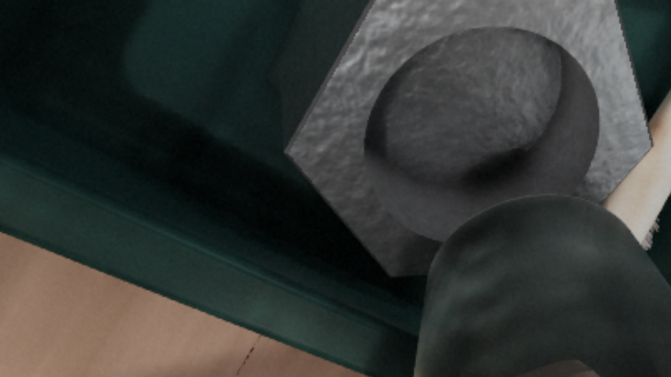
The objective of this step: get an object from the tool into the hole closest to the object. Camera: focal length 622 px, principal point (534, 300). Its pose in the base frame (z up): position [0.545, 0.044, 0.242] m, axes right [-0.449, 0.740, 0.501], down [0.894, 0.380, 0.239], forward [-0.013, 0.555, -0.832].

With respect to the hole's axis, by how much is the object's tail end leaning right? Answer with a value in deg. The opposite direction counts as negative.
-7
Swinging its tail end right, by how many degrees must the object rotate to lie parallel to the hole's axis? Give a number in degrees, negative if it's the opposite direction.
7
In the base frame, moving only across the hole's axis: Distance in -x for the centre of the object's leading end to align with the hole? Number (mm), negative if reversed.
9.2
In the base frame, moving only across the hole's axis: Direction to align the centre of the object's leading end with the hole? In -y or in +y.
-y
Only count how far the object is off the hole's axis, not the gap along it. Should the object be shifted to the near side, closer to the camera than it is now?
Yes
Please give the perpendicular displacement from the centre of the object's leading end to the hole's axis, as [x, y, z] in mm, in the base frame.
[-9.2, -14.7, 7.3]
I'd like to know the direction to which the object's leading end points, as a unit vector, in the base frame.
[-0.59, -0.03, -0.81]
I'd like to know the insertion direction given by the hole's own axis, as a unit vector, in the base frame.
[-0.50, -0.11, -0.86]
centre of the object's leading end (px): (533, 275)
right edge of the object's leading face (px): (634, 241)
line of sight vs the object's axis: 46°
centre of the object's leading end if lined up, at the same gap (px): (520, 222)
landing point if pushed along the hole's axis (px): (501, 202)
